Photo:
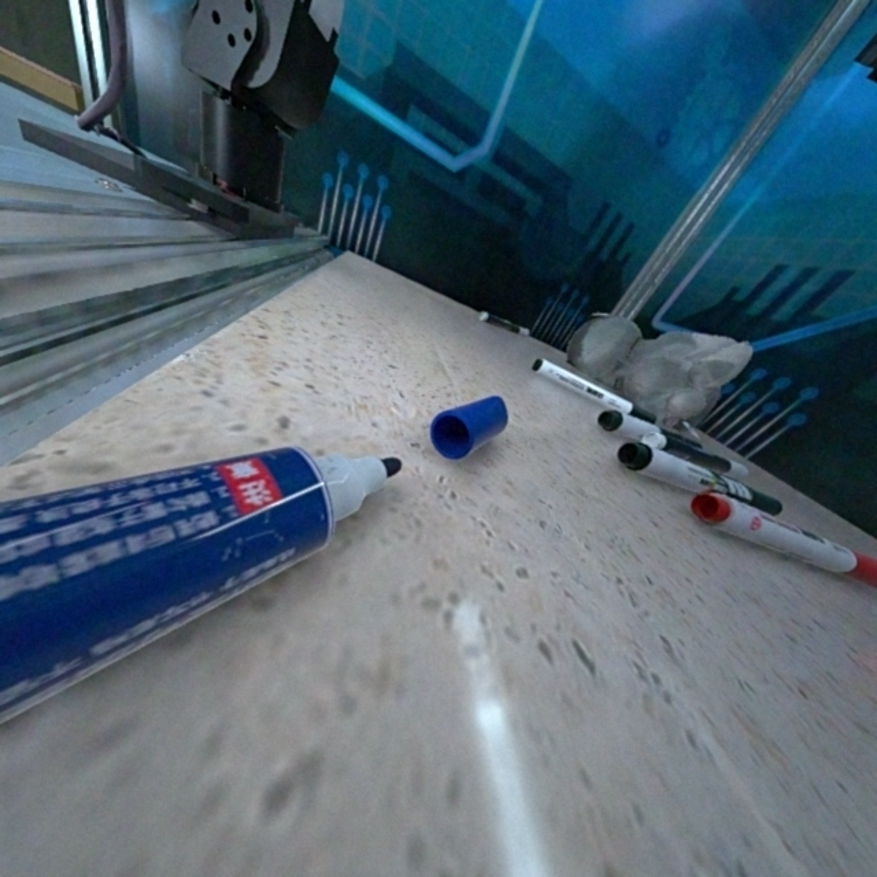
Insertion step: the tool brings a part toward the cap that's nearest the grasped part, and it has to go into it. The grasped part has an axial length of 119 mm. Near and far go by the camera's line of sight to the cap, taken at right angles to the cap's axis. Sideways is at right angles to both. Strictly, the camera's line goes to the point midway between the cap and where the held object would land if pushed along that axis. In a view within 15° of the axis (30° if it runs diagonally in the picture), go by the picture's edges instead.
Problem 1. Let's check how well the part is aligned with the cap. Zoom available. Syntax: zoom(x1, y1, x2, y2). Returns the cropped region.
zoom(260, 330, 550, 620)
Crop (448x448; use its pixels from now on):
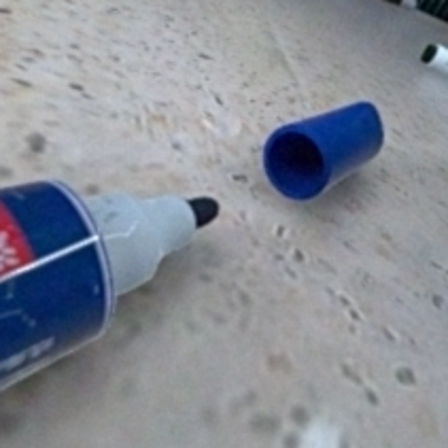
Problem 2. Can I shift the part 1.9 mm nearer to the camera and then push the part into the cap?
Not yet. Tilt the part's back end 5 degrees toward the bottom of the picture and 3 degrees nearer to the camera, pivoting on its leading end. Then make that move, and push it straight in.
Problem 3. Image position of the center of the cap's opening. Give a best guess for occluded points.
[294, 163]
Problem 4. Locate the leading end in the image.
[216, 205]
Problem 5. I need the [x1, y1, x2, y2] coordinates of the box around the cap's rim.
[268, 131, 323, 193]
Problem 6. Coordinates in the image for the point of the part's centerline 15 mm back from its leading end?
[134, 235]
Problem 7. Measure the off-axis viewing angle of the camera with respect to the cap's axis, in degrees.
33
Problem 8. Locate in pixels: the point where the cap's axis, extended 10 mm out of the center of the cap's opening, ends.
[267, 176]
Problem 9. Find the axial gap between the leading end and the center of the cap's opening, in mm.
22.7
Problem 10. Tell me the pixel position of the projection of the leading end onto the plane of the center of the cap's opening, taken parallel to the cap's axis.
[289, 170]
